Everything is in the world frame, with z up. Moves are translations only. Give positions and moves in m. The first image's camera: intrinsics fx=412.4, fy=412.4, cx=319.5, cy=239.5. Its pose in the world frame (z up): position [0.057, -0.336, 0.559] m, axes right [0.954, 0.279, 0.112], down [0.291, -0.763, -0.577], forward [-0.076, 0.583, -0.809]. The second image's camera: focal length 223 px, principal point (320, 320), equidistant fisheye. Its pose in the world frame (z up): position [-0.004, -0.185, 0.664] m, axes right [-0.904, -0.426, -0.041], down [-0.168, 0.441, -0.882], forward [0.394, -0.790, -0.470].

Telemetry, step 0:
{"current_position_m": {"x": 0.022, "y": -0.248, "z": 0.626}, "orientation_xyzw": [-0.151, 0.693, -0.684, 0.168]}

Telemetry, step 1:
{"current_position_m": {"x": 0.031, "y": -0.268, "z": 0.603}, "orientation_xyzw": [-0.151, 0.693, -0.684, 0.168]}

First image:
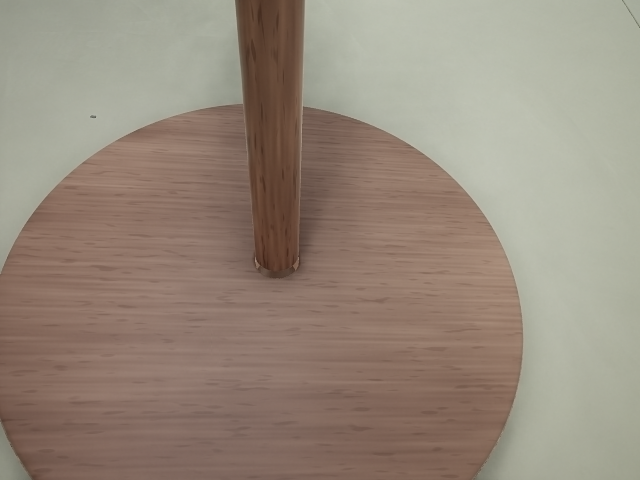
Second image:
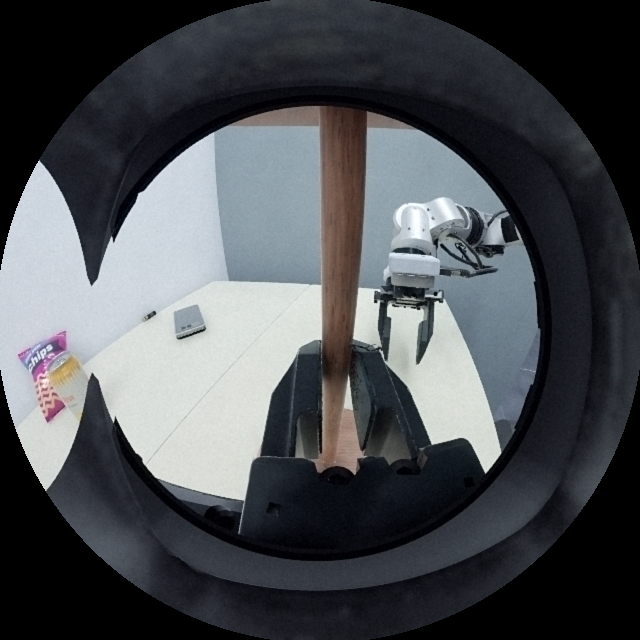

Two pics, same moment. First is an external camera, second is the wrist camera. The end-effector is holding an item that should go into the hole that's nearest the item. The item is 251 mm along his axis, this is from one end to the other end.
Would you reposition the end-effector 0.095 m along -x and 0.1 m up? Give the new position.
{"x": -0.064, "y": -0.268, "z": 0.703}

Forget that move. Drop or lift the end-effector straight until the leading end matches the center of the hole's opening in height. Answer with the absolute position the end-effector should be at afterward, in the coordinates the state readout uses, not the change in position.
{"x": 0.031, "y": -0.268, "z": 0.599}
